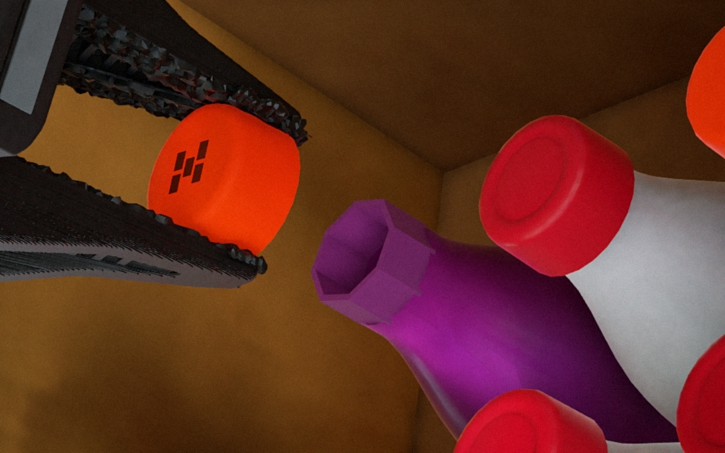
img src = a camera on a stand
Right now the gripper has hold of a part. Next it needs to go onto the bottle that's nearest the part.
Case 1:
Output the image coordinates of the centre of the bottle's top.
(351, 249)
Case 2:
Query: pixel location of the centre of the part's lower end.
(249, 197)
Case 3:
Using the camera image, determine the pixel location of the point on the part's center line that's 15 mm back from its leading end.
(192, 169)
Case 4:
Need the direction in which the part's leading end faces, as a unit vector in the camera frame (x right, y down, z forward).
[0.73, 0.37, 0.57]
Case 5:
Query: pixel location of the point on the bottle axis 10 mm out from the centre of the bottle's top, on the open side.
(316, 229)
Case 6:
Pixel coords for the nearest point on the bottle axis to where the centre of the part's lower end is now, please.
(247, 187)
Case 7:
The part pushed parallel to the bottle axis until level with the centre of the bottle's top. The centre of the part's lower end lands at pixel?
(354, 259)
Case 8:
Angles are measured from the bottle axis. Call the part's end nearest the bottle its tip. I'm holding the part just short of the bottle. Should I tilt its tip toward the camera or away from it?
Toward the camera.
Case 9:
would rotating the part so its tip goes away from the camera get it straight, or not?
no
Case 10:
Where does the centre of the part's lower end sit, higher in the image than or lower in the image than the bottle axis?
lower
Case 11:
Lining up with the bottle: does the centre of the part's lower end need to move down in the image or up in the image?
up
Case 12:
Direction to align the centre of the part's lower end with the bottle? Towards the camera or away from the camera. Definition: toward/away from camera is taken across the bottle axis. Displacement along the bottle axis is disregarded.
away
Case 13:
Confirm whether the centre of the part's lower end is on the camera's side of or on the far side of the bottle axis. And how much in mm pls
camera's side, 2.9 mm
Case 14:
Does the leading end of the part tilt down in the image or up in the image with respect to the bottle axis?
up
